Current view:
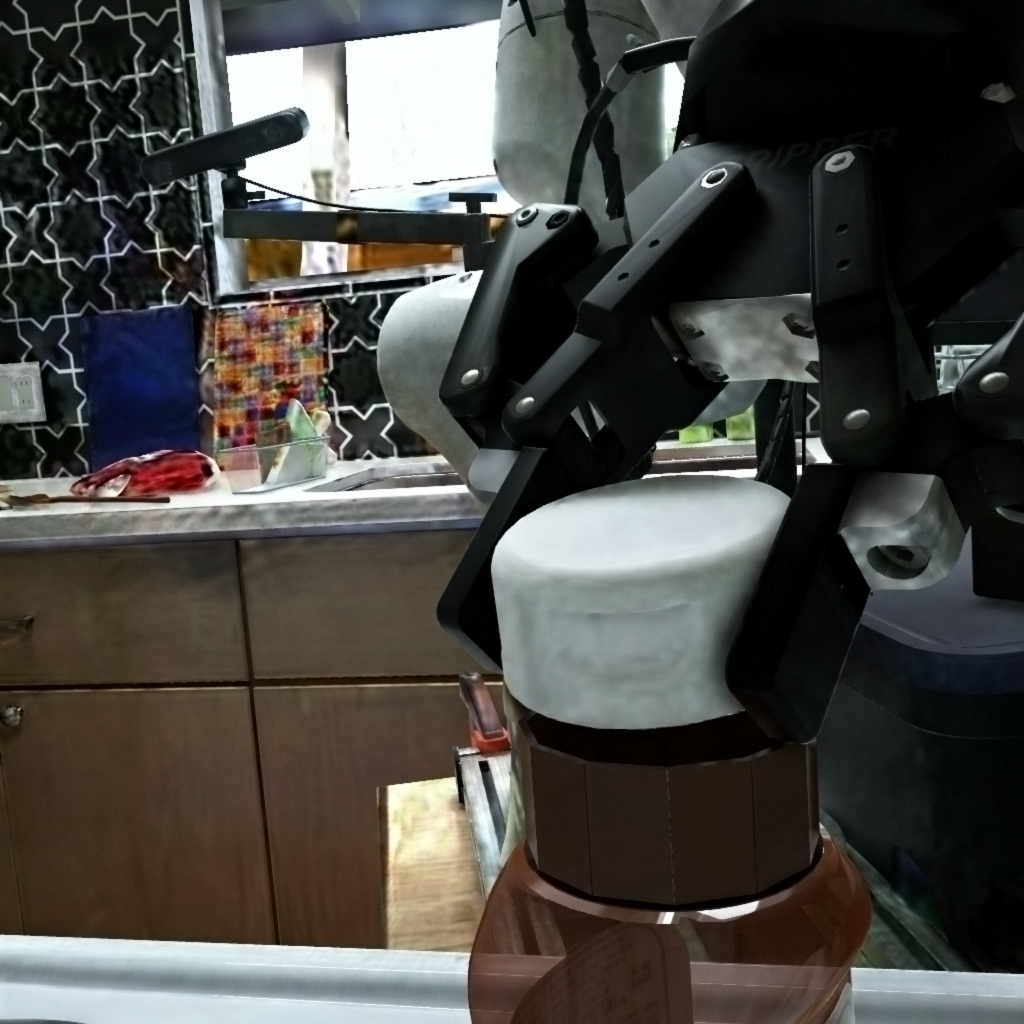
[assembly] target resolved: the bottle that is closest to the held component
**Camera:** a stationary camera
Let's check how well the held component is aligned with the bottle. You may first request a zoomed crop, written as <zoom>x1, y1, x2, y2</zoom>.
<zoom>340, 330, 860, 850</zoom>
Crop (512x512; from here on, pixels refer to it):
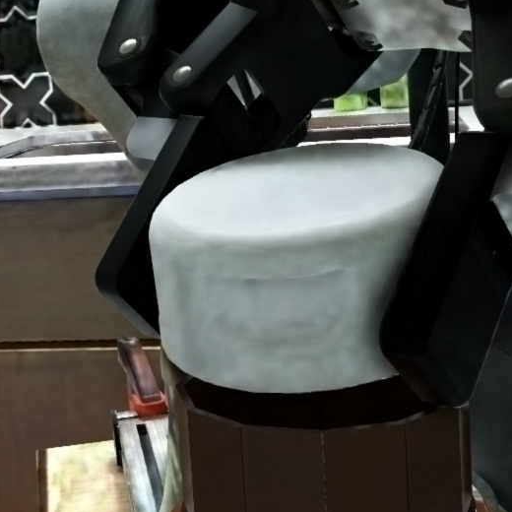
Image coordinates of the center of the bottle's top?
(319,380)
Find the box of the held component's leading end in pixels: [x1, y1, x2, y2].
[162, 253, 480, 395]
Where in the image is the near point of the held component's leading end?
(325,393)
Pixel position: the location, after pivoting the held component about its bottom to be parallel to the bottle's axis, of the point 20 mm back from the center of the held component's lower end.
(310,200)
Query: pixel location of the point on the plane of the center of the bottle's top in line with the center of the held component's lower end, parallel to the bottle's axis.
(320,365)
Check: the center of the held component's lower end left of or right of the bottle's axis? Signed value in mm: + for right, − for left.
0.3
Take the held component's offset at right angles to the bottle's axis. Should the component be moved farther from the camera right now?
No
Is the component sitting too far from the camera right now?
Yes
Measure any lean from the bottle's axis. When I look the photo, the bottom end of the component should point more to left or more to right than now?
left
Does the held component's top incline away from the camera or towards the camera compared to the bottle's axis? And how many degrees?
Towards, 11°
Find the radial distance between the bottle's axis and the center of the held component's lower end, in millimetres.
8.3 mm
